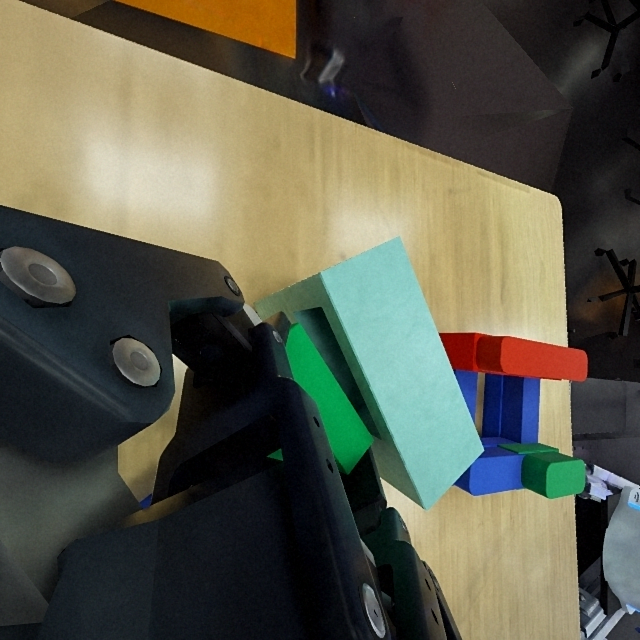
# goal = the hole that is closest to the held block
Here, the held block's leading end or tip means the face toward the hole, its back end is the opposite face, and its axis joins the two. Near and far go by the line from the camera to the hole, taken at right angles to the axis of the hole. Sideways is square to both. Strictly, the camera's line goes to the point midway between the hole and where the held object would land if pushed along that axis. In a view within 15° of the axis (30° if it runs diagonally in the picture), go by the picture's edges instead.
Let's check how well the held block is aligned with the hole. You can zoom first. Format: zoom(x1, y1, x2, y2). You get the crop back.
zoom(170, 210, 460, 500)
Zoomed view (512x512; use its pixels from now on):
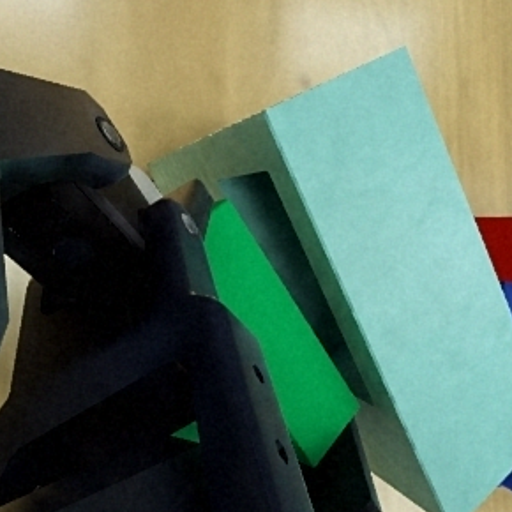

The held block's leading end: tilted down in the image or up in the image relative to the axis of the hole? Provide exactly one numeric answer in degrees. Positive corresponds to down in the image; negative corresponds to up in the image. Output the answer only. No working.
-10

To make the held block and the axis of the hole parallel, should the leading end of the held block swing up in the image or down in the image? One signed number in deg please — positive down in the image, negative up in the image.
10

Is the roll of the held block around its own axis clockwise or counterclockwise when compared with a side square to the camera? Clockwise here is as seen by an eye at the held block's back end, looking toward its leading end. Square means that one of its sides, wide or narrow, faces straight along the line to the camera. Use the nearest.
clockwise

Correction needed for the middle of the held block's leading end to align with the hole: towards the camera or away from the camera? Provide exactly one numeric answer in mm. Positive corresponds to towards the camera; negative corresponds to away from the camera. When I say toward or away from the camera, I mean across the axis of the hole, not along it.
-1.9

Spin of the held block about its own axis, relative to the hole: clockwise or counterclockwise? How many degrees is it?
1° counterclockwise

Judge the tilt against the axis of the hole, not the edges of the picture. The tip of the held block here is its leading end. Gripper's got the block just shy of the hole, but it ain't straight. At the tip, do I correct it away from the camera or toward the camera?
Toward

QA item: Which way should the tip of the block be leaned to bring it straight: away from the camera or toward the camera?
The tip should be leaned 7° toward the camera.
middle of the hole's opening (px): (290,285)
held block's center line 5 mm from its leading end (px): (250,318)
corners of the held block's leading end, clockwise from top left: (173,212), (228,197), (361,407), (288,386)
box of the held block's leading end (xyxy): [173, 197, 361, 407]
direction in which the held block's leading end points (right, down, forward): [0.66, -0.53, 0.53]
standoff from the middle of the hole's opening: 10.3 mm
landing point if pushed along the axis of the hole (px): (293,285)
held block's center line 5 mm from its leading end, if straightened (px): (247,315)
